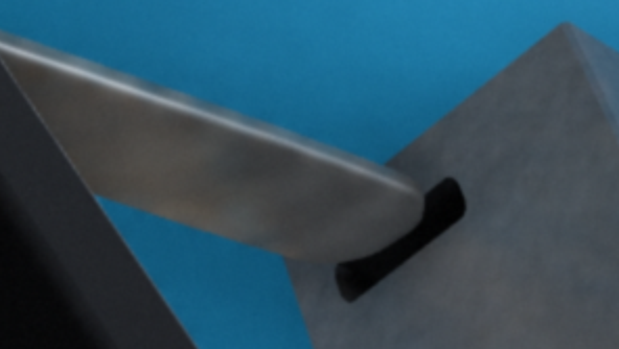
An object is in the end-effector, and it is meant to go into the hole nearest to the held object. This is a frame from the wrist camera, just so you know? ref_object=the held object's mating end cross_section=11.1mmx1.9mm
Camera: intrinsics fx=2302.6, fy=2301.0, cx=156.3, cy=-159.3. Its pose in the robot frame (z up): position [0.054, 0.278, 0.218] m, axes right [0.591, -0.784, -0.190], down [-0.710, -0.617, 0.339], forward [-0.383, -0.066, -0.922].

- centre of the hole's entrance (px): x=399, y=240
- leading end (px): x=396, y=232
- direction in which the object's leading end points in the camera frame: [0.62, 0.31, 0.72]
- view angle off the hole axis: 44 degrees
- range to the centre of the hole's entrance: 18.1 cm
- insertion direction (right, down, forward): [0.69, 0.40, 0.60]
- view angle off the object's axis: 34 degrees
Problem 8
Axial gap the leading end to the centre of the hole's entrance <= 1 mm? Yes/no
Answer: yes
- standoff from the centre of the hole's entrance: 0.6 mm
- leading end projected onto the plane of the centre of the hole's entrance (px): x=400, y=235
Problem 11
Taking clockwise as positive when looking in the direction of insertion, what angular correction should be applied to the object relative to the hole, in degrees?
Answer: -3°
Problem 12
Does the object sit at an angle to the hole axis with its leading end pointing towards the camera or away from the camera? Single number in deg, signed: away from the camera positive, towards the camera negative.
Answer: 9
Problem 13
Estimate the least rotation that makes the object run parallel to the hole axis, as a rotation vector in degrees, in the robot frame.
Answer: [-10, 0, 2]
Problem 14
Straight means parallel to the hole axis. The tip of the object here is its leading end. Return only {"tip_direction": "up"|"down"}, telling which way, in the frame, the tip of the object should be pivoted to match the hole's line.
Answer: {"tip_direction": "down"}
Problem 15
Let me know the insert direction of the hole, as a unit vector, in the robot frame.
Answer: [-0.10, -0.83, -0.54]
